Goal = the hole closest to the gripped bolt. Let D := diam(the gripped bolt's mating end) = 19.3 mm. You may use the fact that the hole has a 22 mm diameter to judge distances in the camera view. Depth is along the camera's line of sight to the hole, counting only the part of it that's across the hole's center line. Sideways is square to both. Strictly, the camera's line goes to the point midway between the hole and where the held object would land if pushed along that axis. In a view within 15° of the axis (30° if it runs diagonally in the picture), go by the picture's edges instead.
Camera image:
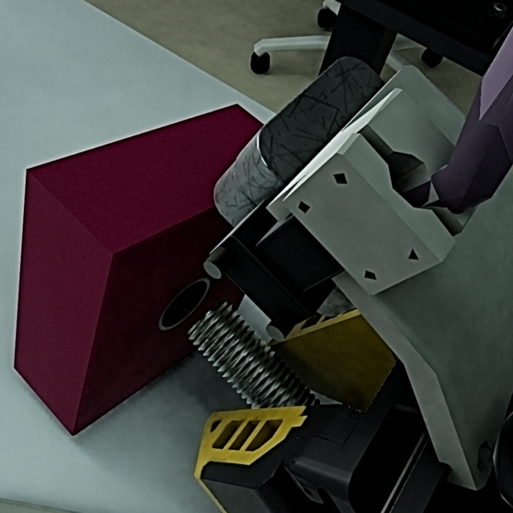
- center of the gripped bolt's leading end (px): [205, 315]
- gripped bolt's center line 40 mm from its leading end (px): [282, 400]
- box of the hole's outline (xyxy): [161, 281, 207, 327]
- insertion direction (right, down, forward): [-0.71, -0.64, 0.30]
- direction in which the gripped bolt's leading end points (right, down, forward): [-0.68, -0.73, 0.06]
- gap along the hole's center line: 9.0 mm
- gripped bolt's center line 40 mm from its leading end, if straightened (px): [288, 395]
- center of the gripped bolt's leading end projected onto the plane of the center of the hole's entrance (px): [188, 299]
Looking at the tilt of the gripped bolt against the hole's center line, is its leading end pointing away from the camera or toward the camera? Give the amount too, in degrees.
toward, 14 degrees
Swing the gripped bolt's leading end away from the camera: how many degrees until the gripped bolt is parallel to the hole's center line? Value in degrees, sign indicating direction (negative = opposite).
14
